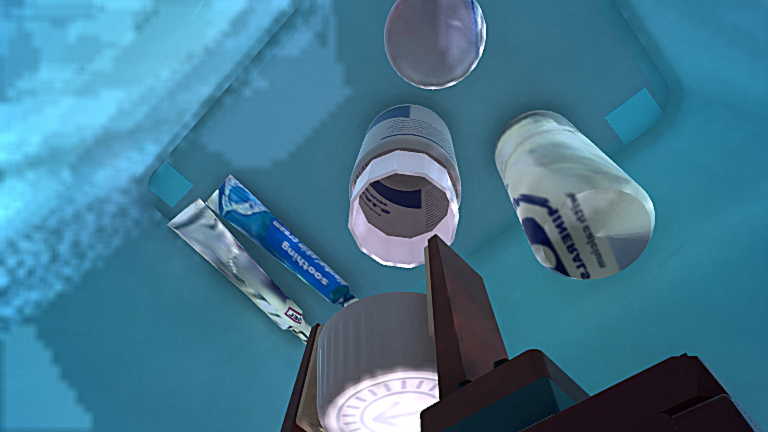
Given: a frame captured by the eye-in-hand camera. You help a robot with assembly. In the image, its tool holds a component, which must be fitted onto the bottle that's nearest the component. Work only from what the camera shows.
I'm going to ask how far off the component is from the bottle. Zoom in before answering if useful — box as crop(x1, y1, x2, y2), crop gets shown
crop(180, 32, 580, 432)
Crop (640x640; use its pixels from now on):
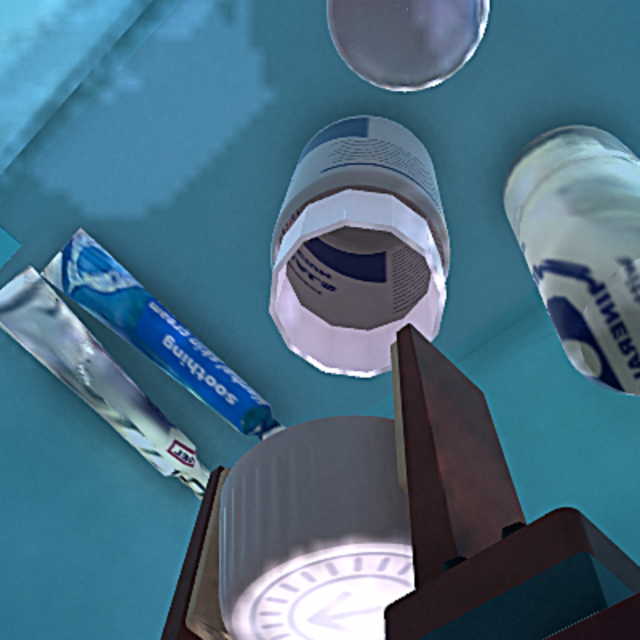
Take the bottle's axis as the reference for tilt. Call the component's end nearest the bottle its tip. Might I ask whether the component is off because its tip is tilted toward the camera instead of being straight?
Yes
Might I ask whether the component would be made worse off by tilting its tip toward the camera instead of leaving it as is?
Yes
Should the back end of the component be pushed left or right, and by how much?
Left, 9°
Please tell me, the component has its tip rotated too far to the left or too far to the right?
Too far to the left.
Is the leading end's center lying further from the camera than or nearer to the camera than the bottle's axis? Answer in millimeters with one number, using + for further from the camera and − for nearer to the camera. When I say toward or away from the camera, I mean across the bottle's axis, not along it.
22.4
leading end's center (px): [341, 496]
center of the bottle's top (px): [356, 302]
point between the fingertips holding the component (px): [340, 438]
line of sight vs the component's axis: 54°
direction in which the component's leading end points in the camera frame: [-0.09, -0.61, 0.78]
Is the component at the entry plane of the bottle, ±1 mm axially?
no
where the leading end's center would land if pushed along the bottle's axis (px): [349, 383]
